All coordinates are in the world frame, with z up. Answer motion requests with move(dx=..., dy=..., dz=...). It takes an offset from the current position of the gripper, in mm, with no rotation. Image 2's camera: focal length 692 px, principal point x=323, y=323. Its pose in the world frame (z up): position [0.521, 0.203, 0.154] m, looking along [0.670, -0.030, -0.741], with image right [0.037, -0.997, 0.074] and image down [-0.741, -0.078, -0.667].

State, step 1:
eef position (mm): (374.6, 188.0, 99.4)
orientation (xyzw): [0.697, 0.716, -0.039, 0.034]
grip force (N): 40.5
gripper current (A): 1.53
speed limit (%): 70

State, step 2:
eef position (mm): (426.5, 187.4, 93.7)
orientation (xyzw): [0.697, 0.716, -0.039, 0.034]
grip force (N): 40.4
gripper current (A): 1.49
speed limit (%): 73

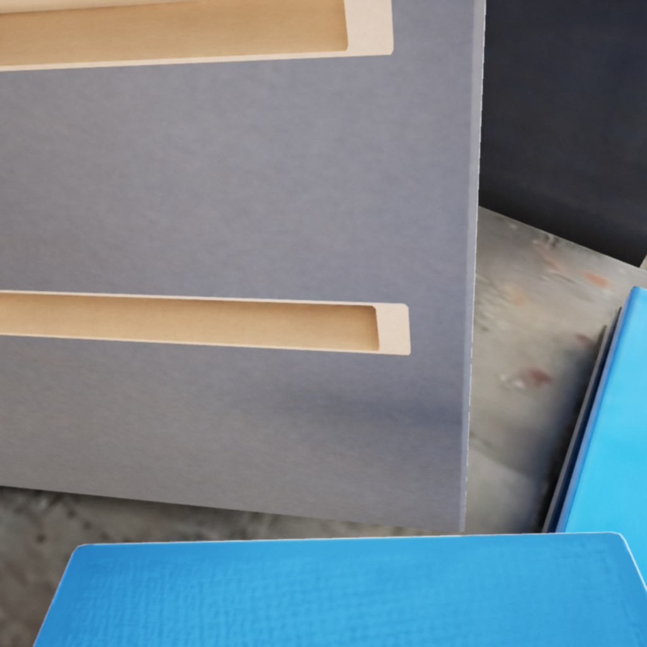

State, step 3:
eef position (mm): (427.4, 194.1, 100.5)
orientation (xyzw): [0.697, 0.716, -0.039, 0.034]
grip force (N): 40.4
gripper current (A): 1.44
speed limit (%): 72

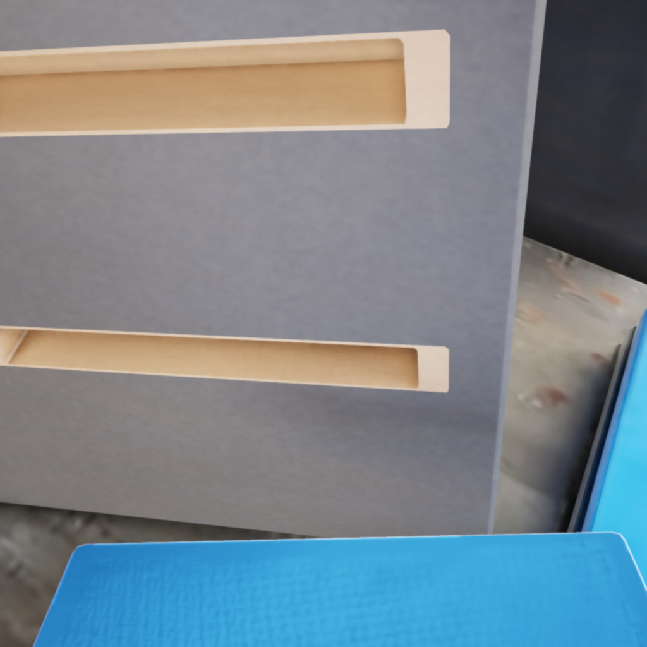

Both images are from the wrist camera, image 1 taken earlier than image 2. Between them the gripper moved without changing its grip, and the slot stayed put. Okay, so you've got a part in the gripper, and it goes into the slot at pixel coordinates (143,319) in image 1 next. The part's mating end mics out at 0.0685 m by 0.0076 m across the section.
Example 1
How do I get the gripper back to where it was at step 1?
move(dx=-52.8, dy=-6.1, dz=-1.1)
